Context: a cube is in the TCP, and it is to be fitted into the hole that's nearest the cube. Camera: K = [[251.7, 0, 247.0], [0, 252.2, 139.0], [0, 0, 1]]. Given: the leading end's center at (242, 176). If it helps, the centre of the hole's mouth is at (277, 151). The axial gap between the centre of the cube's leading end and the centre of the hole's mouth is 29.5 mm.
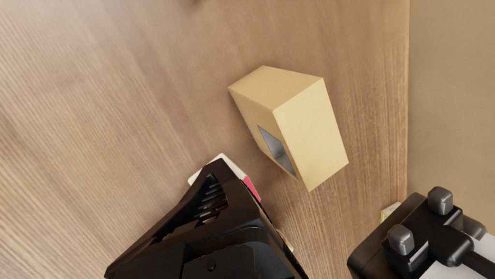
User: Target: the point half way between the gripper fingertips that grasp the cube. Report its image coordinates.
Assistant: (230, 183)
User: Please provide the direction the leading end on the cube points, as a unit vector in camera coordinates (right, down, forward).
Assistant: [0.76, -0.61, 0.24]
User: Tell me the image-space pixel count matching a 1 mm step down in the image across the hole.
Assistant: 1.5
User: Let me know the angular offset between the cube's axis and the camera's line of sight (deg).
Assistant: 82.1 degrees
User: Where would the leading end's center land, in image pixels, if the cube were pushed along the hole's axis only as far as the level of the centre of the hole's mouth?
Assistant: (277, 151)
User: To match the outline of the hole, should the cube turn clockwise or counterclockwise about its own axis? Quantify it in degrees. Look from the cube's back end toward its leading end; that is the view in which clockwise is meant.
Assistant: counterclockwise, 12.4 degrees
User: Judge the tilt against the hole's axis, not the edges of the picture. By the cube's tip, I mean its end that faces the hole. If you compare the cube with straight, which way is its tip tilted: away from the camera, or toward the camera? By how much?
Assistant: Away from the camera, 4.9 degrees
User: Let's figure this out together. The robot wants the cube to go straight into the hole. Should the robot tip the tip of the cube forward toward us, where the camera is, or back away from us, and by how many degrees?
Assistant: Forward toward us, 4.9 degrees.
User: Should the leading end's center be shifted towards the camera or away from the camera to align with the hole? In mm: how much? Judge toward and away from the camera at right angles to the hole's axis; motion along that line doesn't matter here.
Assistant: Can't tell exactly from this view: somewhere between 11.0 mm towards and 2.0 mm away. A closer look or another angle would help.
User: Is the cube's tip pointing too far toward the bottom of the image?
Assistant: No
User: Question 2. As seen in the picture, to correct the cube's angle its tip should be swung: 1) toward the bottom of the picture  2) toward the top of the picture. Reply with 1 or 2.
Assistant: 1
